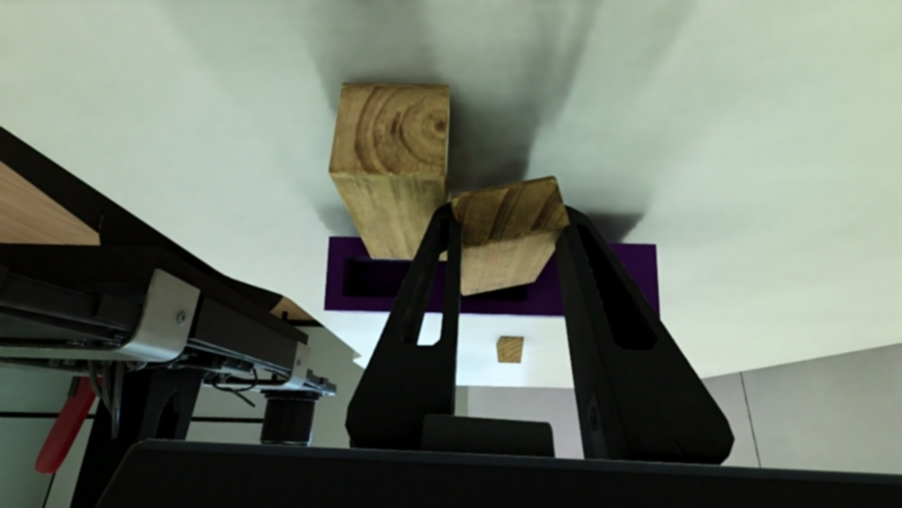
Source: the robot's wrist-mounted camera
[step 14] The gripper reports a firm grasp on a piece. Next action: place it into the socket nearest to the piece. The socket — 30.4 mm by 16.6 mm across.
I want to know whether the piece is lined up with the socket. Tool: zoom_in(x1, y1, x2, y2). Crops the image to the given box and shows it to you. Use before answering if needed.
zoom_in(420, 200, 560, 340)
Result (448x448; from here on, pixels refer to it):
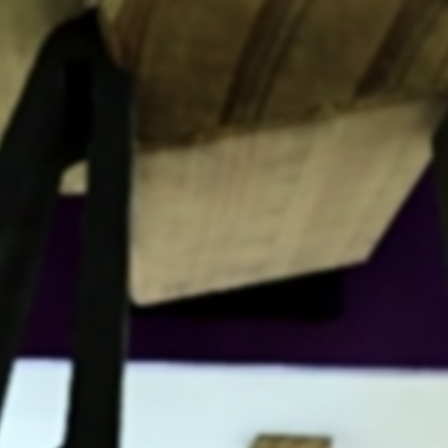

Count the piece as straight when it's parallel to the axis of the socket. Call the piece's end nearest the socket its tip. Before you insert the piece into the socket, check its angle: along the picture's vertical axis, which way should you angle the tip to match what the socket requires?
Up

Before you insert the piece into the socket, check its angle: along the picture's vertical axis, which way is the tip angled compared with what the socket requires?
Down

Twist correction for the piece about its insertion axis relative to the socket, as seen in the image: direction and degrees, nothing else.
clockwise 12.5°

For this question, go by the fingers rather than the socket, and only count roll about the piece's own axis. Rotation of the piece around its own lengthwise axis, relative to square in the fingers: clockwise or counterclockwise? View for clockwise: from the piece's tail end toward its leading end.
counterclockwise

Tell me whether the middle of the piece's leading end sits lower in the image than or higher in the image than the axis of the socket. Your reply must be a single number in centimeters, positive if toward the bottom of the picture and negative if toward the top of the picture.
-0.29

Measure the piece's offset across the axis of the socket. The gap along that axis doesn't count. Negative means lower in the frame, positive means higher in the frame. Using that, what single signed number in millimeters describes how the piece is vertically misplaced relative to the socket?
+2.9 mm

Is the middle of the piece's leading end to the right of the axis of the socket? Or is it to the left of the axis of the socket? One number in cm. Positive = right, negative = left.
0.11

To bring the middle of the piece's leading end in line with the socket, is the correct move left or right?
left

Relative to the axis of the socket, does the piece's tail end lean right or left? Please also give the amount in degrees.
left, 1.4°

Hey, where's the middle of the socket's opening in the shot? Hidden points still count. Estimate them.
(224, 252)

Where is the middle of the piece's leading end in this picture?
(236, 224)

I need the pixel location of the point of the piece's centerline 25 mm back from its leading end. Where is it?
(253, 161)

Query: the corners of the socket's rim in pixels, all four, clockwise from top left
(106, 185), (343, 190), (343, 321), (103, 315)

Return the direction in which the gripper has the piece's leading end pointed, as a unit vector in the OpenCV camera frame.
[0.02, 0.31, 0.95]

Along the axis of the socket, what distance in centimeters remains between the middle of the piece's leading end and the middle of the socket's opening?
Hard to tell from nearly end-on: about 0.00 to 0.90 cm. A side view would settle it.

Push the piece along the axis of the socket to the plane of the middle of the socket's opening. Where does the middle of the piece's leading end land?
(232, 229)

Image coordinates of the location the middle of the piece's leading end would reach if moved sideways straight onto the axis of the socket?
(228, 247)

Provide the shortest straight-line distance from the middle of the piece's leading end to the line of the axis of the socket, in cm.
0.31 cm
